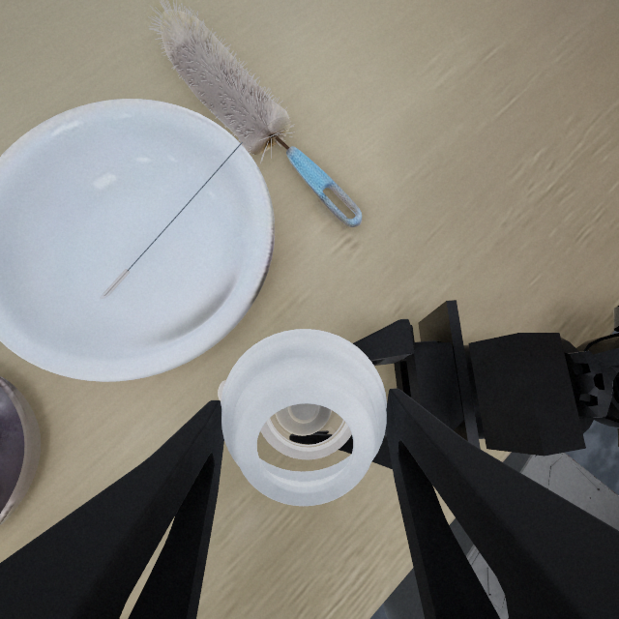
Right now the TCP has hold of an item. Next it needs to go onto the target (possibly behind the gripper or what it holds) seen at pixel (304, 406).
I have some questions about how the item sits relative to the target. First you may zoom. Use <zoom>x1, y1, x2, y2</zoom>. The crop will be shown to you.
<zoom>200, 310, 440, 550</zoom>
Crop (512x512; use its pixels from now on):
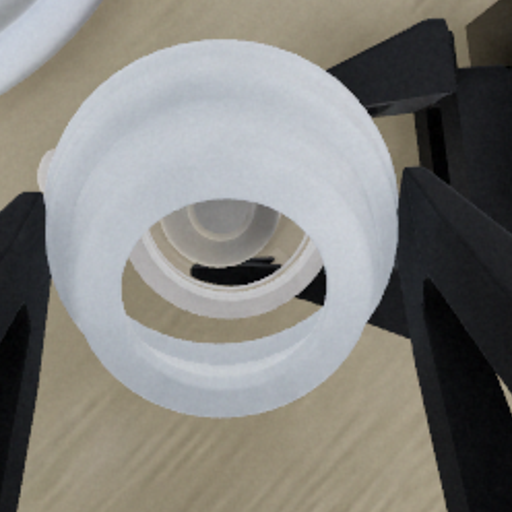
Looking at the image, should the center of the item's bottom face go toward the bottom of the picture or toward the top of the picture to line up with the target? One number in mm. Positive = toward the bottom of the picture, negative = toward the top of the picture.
1
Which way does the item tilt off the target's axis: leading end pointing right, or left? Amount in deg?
0°
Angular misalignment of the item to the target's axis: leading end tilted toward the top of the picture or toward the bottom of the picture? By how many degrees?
Up, 25°
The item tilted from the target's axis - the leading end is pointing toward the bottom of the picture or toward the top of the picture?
Up
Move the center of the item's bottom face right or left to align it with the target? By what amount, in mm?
0 mm
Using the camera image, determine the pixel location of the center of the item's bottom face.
x=221, y=205
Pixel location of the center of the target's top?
x=221, y=205
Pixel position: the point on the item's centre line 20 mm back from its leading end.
x=224, y=280
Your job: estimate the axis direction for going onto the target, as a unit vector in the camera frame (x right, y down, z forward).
[-0.03, 0.23, 0.97]
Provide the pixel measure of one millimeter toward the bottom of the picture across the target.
5.9
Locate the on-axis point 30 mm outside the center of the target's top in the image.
x=225, y=210
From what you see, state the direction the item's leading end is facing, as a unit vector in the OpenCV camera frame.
[-0.03, -0.20, 0.98]
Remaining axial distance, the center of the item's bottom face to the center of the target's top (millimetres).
Hard to tell when looking along the axis: probably 8 to 23 mm. A look from the side would help.
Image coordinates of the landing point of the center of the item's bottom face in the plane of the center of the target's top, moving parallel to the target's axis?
x=219, y=202
